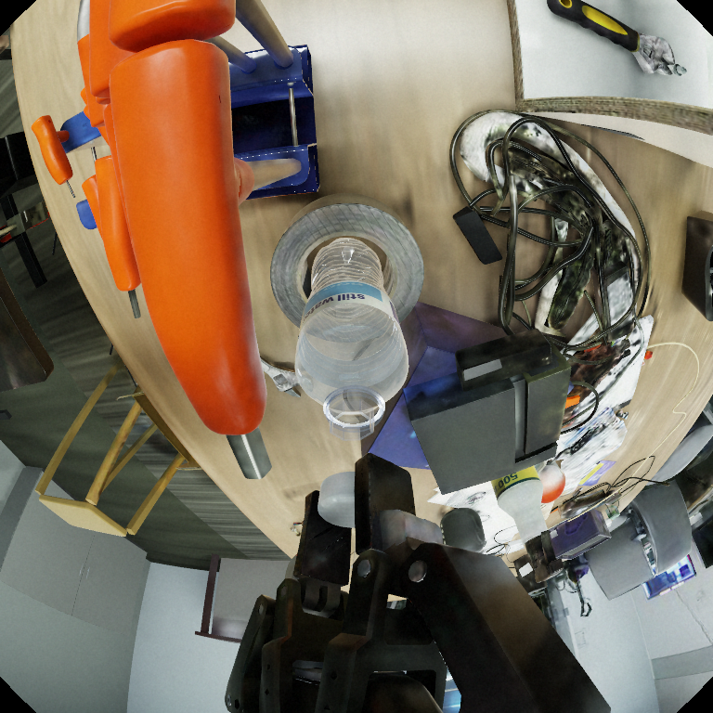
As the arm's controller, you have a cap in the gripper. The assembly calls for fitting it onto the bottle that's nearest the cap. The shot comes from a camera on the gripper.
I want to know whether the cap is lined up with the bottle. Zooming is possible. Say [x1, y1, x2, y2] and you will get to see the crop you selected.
[270, 350, 420, 500]
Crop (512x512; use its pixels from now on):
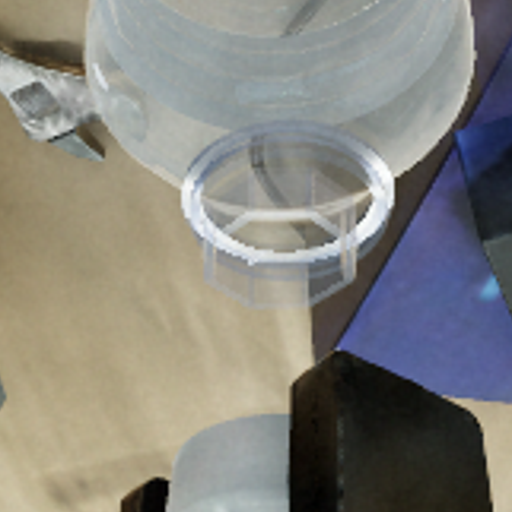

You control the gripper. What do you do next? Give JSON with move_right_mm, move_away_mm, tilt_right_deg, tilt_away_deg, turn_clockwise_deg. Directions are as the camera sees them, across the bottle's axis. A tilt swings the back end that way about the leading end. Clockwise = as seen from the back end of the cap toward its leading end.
{"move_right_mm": -0.2, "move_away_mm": 0.1, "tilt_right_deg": 2, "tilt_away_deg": 3, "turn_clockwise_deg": 0}

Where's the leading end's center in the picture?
[288, 477]

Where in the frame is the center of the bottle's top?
[278, 262]

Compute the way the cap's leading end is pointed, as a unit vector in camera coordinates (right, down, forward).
[0.01, -0.58, 0.82]

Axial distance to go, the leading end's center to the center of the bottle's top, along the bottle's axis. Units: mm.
33 mm

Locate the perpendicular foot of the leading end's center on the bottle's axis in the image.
[286, 477]

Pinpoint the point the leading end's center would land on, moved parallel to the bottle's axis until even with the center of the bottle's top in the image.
[280, 261]
